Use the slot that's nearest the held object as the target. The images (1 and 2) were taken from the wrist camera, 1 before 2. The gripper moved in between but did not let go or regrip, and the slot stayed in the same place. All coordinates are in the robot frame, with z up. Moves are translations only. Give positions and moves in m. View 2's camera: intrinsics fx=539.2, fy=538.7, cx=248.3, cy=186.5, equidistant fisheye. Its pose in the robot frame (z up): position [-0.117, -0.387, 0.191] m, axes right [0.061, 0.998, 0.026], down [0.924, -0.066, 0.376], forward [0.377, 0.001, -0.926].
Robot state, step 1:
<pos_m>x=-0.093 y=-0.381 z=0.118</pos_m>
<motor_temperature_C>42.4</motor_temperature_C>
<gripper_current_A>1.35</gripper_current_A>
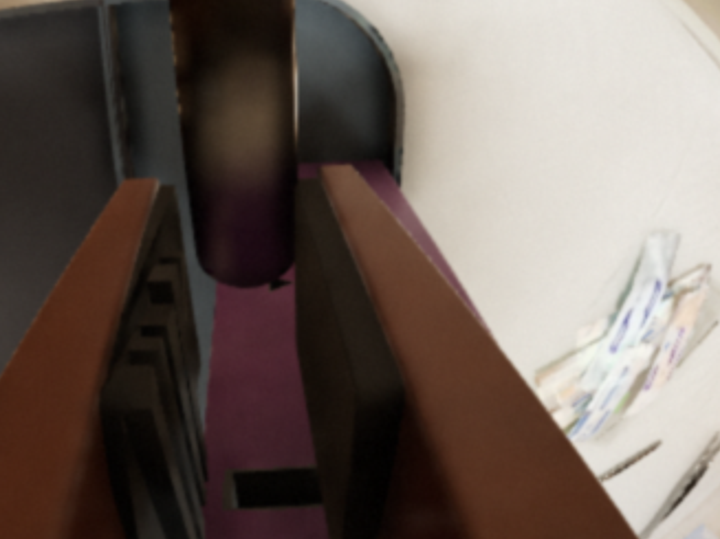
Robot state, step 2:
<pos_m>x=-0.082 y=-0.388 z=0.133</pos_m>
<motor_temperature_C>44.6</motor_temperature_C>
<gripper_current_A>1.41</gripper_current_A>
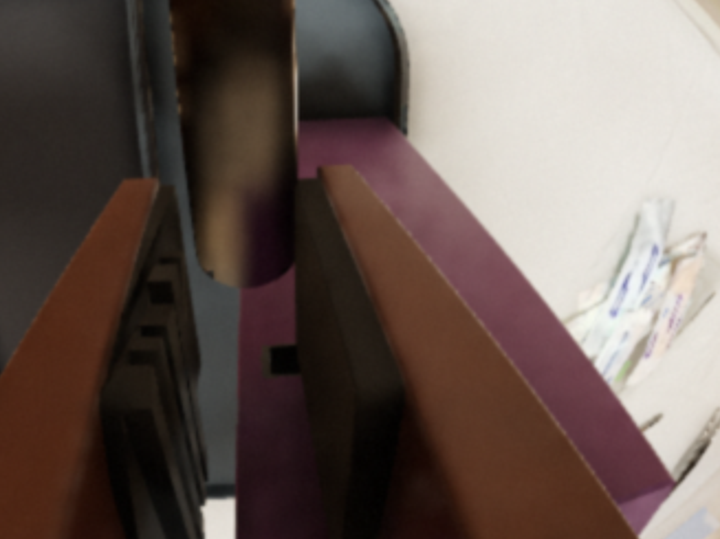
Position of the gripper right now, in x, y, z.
x=-0.082 y=-0.388 z=0.133

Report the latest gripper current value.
1.41 A
